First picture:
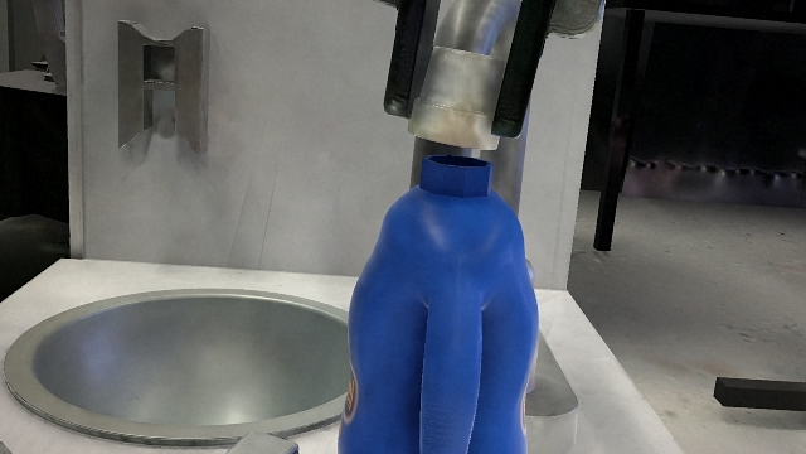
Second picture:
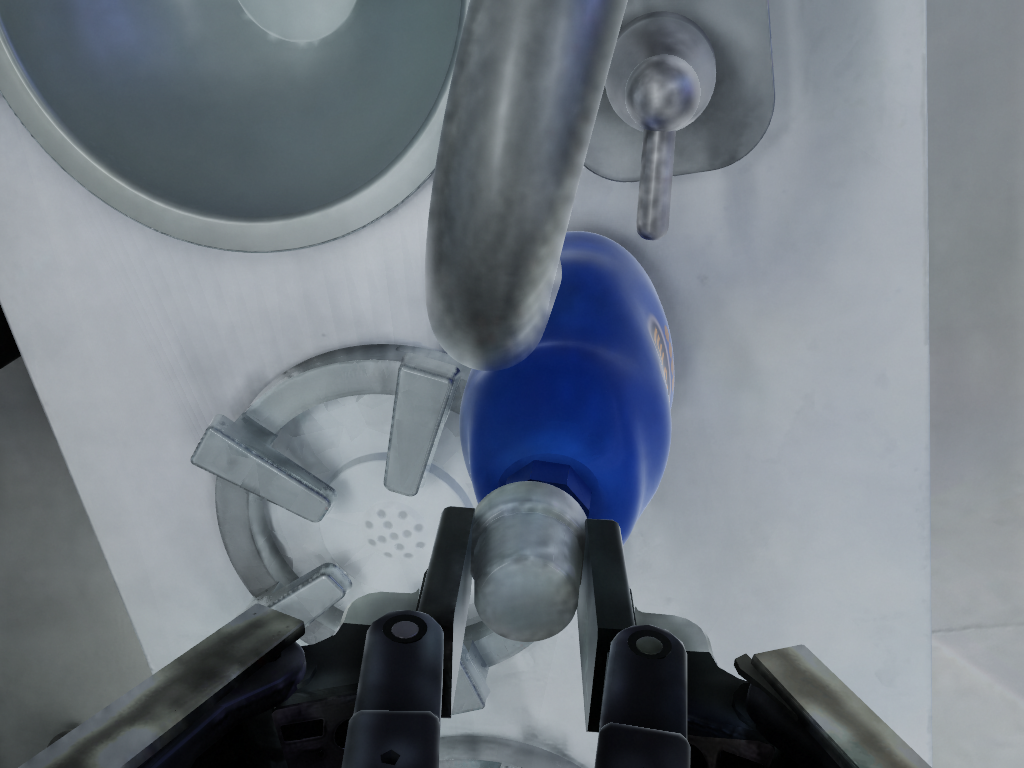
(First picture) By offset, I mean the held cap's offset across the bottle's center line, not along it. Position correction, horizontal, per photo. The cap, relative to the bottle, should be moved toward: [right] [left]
Right

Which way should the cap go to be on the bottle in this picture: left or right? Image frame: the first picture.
right

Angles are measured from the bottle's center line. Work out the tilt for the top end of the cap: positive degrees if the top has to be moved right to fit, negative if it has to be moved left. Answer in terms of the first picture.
-6°

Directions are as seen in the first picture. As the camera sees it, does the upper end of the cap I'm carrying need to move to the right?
No

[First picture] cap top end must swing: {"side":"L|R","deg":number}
{"side":"L","deg":6}
